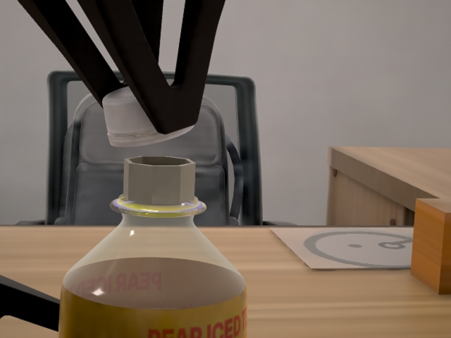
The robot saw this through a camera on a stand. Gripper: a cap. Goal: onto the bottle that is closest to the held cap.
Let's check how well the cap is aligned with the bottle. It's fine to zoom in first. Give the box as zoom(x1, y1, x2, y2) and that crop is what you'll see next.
zoom(80, 70, 240, 230)
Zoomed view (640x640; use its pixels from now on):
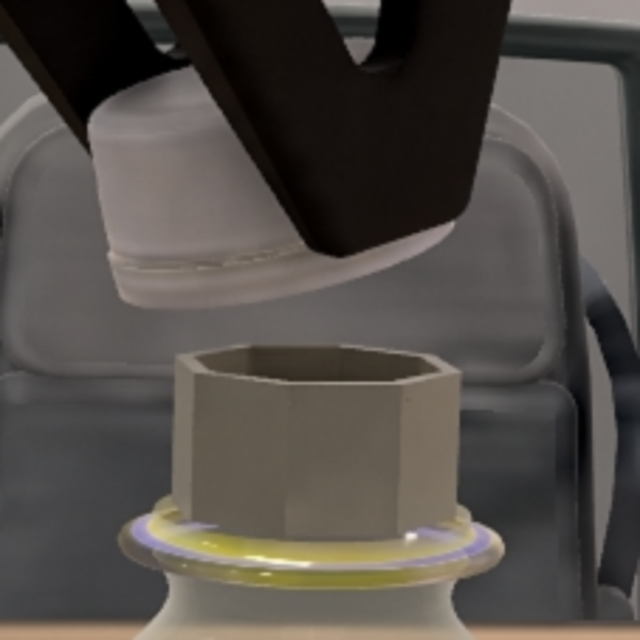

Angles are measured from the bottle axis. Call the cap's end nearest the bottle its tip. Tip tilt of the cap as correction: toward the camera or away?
As correction, the tip should be tilted 6.6° toward the camera.

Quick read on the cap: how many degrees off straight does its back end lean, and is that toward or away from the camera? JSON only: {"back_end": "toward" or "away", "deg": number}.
{"back_end": "toward", "deg": 6.6}

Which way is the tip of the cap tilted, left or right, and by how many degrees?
Right, 14.0 degrees

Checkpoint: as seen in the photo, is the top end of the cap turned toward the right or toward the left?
left

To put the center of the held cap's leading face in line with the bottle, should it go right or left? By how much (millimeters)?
2.8 mm right

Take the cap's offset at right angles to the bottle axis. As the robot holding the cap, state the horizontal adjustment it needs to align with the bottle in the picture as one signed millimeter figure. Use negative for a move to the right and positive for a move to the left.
-2.8 mm

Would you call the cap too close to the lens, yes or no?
No

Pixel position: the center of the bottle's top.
(317, 363)

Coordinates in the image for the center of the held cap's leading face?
(287, 255)

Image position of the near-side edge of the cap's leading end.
(290, 295)

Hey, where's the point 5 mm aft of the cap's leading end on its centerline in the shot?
(274, 200)

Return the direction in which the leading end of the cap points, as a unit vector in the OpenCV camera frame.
[0.19, 0.94, 0.28]

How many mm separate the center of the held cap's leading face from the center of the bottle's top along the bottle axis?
7.2 mm

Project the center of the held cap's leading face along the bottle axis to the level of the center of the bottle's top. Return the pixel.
(284, 336)

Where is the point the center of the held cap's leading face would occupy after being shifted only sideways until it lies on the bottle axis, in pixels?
(319, 277)
